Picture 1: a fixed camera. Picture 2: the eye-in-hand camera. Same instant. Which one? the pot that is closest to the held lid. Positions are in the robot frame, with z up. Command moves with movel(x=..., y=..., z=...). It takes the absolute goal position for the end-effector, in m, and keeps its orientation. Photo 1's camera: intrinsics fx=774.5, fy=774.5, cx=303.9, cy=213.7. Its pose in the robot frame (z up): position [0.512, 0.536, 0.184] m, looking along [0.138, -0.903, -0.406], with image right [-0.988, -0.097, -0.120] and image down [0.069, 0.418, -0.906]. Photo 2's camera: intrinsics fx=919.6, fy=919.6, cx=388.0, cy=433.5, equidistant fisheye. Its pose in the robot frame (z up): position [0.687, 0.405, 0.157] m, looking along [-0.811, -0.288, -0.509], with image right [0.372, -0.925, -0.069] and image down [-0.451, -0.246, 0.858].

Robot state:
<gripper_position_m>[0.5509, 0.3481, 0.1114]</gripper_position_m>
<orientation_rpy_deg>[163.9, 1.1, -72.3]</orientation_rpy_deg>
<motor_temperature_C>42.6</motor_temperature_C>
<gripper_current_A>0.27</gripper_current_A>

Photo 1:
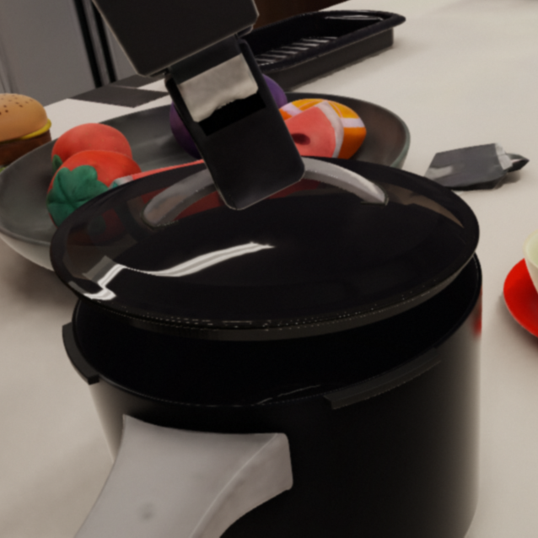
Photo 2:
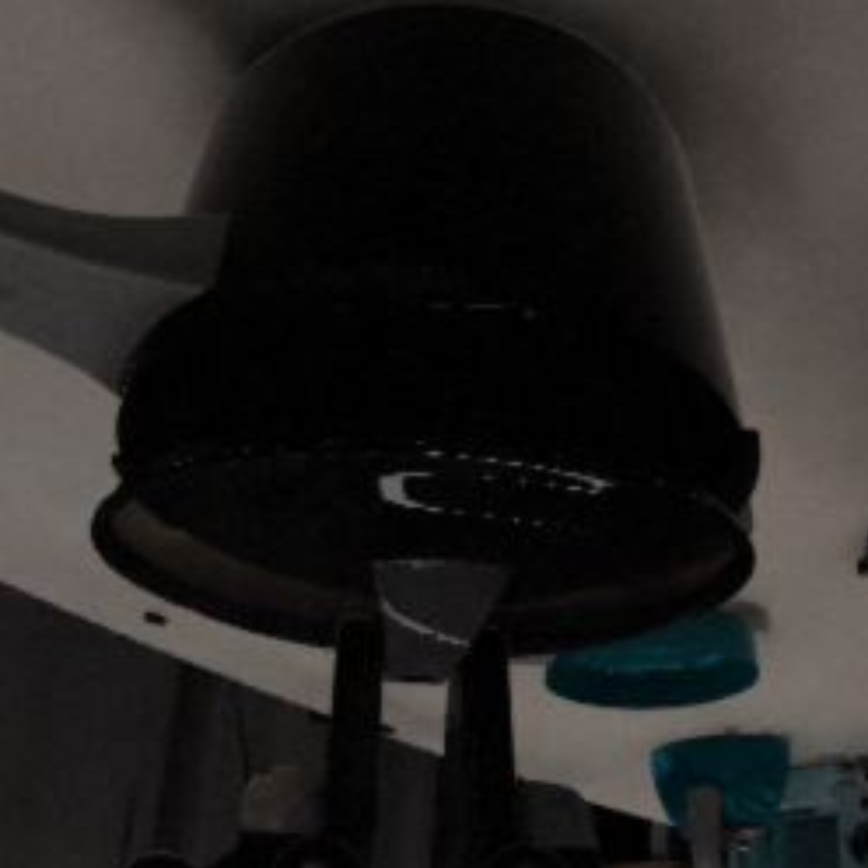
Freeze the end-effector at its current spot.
movel(x=0.5509, y=0.3481, z=0.1114)
